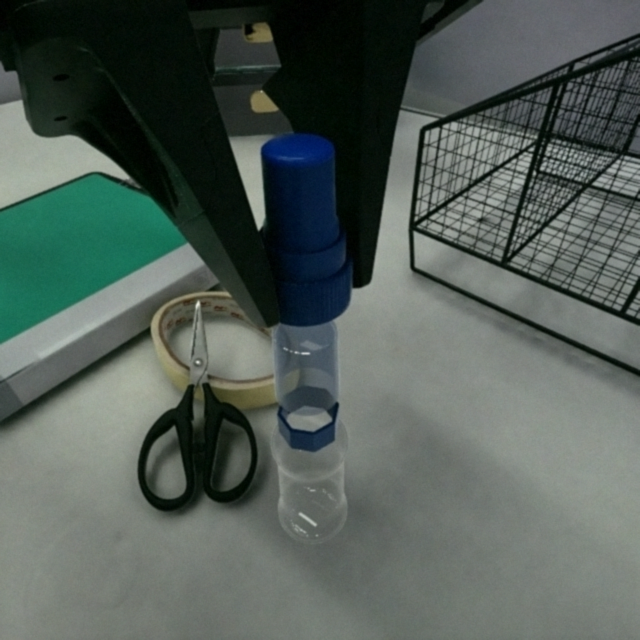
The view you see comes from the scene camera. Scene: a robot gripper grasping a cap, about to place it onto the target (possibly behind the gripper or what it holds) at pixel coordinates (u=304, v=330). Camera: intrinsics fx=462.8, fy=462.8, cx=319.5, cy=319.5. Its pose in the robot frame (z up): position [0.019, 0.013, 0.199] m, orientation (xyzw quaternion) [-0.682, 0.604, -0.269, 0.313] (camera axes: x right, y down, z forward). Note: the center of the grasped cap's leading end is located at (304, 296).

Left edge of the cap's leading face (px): (257, 298)
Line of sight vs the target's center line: 47°
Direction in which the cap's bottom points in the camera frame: [0.02, 0.76, 0.65]
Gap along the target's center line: 10.6 mm
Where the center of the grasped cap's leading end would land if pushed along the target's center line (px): (305, 323)
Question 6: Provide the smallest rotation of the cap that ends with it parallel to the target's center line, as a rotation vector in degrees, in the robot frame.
[0, -1, 0]
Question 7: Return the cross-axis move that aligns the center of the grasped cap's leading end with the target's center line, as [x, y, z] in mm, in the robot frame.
[-3.3, -0.3, 0.0]
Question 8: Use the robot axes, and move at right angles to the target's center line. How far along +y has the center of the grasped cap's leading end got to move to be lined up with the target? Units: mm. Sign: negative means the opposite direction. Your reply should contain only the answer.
-0.3
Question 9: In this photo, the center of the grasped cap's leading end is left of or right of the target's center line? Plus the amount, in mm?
Right, 0.3 mm
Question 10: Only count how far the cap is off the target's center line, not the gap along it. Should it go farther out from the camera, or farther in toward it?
Farther in toward the camera, 3.3 mm.
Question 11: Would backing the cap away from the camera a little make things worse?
Yes
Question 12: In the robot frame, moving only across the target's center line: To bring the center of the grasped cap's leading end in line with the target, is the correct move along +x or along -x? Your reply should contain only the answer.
-x
